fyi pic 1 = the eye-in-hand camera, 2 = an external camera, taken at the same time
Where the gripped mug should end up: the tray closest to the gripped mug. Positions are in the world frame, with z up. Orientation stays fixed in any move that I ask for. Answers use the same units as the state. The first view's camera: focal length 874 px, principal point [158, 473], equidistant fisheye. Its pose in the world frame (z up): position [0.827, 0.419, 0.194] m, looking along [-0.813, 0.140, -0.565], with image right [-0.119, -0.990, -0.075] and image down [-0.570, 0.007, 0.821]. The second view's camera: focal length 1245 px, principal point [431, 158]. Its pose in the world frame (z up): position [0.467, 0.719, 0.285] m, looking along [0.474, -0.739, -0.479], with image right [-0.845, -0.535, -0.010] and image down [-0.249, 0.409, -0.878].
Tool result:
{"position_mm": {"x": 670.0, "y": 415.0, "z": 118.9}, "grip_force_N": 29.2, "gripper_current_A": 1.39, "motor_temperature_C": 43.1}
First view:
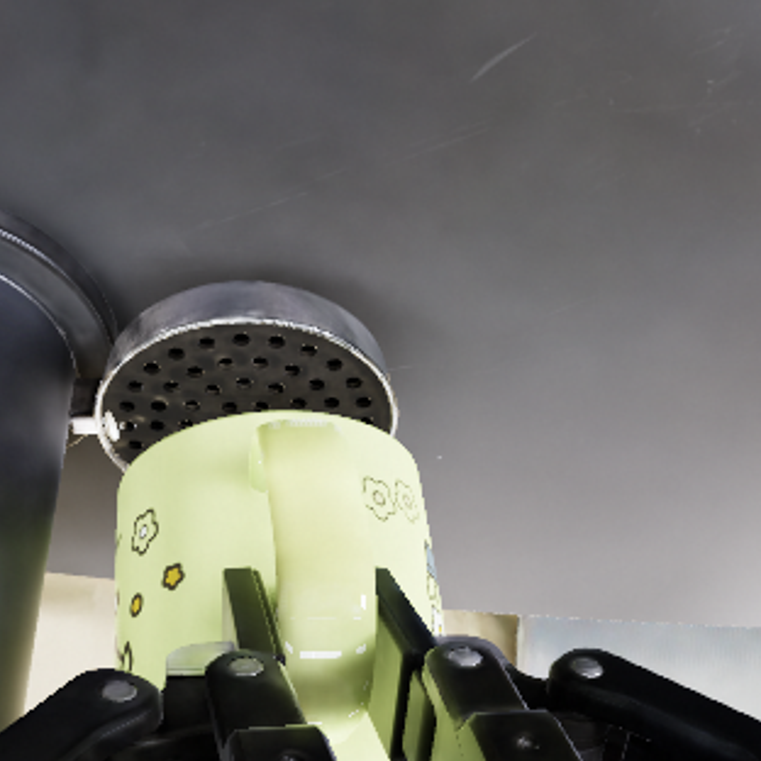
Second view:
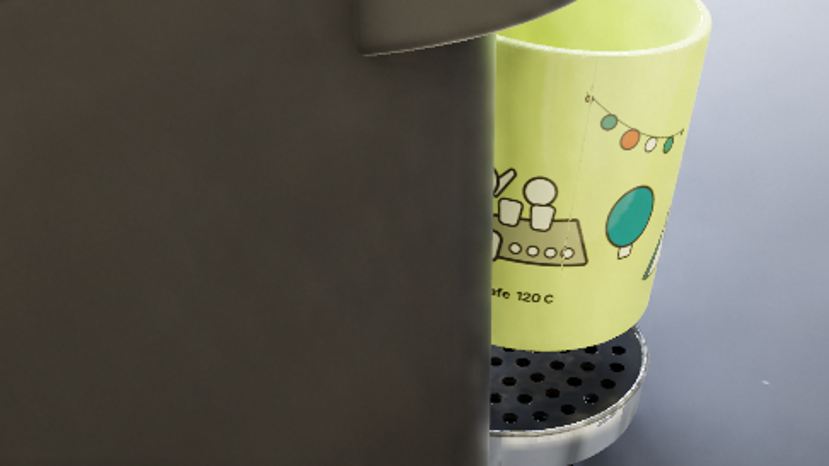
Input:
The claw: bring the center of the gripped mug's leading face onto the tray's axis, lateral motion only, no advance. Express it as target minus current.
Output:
{"x": -0.5, "y": 10.4, "z": 0.0}
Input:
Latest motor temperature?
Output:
43.1 C
